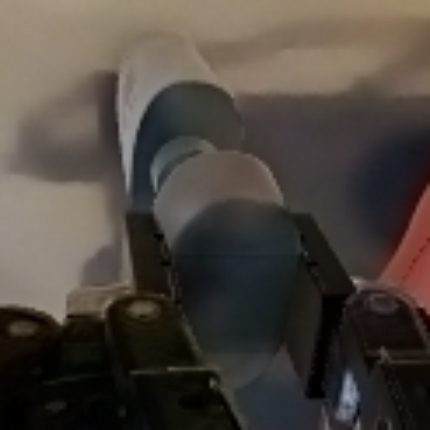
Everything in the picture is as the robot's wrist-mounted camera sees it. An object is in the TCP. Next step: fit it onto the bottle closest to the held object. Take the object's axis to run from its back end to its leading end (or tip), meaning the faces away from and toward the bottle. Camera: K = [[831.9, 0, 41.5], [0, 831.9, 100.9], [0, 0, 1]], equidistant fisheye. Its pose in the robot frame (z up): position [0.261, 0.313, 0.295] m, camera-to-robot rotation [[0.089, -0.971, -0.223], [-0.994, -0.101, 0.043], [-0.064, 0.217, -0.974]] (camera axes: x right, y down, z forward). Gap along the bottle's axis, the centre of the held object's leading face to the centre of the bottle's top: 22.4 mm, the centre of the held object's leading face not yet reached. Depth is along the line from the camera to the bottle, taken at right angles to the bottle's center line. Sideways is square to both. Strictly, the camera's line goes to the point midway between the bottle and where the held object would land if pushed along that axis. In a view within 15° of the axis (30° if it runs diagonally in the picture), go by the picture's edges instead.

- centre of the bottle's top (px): [194, 189]
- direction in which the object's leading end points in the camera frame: [0.02, -0.36, 0.93]
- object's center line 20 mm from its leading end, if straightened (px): [225, 289]
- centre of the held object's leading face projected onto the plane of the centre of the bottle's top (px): [199, 212]
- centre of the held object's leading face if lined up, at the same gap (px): [206, 223]
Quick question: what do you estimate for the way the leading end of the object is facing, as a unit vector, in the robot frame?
[0.14, 0.05, -0.99]
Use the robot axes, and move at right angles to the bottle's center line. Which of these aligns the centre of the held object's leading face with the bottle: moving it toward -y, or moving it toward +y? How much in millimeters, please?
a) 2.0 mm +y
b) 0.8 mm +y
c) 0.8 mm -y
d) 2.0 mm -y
a
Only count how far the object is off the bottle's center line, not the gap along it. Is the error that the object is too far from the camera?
Yes
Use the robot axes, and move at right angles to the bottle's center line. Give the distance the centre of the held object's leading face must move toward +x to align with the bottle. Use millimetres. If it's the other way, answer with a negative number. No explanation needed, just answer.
+5.5
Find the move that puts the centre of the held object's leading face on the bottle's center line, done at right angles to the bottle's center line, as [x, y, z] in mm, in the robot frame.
[5.5, 2.0, 0.0]
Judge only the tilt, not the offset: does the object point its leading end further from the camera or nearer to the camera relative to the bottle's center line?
nearer
